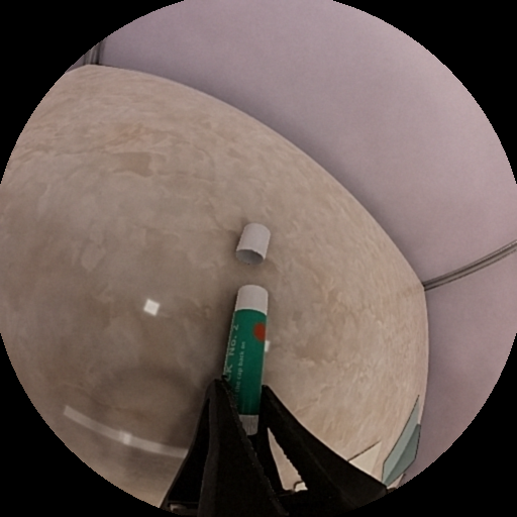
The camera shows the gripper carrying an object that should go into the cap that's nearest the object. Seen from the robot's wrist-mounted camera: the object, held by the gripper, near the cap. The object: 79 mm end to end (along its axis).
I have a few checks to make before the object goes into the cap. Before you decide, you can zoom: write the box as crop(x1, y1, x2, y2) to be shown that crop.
crop(190, 180, 410, 400)
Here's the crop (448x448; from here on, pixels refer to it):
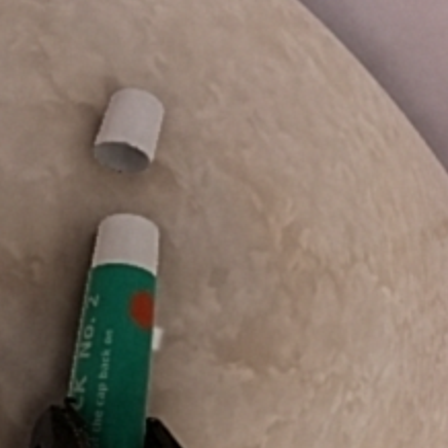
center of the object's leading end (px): (129, 230)
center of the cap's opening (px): (121, 157)
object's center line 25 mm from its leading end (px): (119, 308)
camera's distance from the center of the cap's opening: 12.1 cm
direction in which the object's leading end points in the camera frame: [0.09, -0.73, 0.67]
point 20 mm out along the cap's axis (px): (105, 213)
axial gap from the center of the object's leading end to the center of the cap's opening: 22.3 mm
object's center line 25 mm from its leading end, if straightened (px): (108, 310)
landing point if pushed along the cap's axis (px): (145, 167)
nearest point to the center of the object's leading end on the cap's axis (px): (103, 220)
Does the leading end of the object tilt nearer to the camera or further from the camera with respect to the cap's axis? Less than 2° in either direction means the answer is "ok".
further
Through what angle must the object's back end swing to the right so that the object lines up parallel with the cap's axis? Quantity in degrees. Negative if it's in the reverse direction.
-6
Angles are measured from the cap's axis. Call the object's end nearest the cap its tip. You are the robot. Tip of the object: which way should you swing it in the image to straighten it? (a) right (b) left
a
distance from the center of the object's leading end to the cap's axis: 8.3 mm
